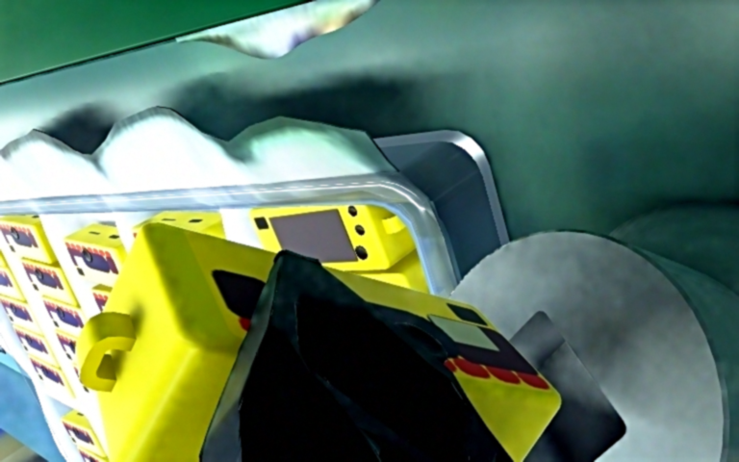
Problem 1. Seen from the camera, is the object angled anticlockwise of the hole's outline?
Yes
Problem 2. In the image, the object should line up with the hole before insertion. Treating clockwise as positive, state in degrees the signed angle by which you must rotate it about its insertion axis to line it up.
+12°
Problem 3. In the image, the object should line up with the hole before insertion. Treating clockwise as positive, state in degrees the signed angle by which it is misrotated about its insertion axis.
-12°
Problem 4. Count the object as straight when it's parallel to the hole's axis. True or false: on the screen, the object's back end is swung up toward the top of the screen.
True
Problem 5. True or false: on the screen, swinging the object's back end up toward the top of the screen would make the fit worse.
True
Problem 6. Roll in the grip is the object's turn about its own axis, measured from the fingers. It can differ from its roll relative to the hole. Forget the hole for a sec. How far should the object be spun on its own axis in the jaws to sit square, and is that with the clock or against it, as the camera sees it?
14 degrees with the clock
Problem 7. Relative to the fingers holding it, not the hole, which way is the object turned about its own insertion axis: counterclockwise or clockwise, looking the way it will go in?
Counterclockwise
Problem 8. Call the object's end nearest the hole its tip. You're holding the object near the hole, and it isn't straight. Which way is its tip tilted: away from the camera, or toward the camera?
toward
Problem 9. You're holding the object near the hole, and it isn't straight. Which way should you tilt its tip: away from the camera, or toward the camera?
away
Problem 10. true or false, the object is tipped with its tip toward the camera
true
